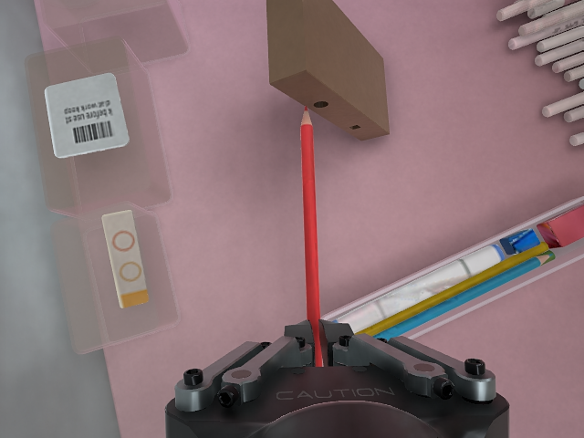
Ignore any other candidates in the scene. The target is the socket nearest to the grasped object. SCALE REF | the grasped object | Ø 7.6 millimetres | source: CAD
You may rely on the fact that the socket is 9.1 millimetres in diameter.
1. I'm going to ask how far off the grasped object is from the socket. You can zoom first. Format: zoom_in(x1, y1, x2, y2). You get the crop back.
zoom_in(250, 70, 350, 170)
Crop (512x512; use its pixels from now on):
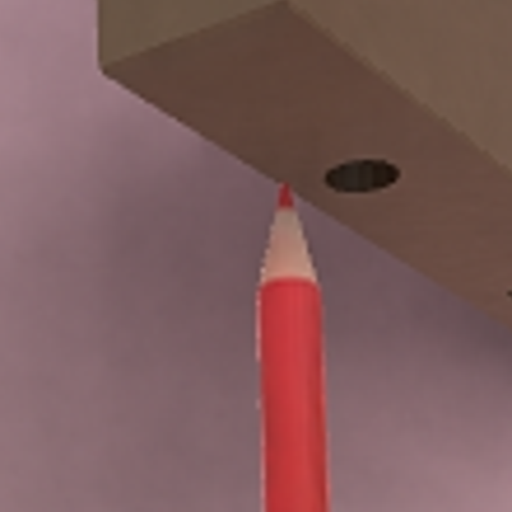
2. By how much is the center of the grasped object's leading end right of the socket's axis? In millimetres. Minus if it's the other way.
-9.2
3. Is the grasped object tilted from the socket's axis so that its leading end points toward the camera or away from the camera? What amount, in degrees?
away, 2°
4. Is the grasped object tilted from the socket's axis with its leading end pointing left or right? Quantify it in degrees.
right, 1°
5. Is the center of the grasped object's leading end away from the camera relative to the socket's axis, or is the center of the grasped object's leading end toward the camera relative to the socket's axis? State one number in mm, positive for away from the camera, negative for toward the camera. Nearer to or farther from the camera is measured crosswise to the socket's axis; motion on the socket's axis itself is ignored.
-3.7
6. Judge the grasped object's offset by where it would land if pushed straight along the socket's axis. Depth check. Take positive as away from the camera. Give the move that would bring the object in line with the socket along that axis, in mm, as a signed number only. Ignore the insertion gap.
+3.7
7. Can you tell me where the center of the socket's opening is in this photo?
(362, 176)
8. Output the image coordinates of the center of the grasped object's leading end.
(284, 184)
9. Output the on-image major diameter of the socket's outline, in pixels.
76 px
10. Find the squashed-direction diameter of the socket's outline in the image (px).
32 px
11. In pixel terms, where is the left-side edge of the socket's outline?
(323, 179)
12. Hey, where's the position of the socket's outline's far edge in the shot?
(362, 192)
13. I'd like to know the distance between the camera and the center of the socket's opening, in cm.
26.0 cm
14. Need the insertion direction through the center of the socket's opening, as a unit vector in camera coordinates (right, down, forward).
[-0.04, -0.99, 0.15]
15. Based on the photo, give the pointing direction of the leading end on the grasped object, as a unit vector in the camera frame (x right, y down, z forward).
[-0.03, -0.98, 0.19]
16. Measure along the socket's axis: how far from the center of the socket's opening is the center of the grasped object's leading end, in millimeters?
1.9 mm
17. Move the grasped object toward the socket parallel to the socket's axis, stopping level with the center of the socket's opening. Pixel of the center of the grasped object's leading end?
(284, 169)
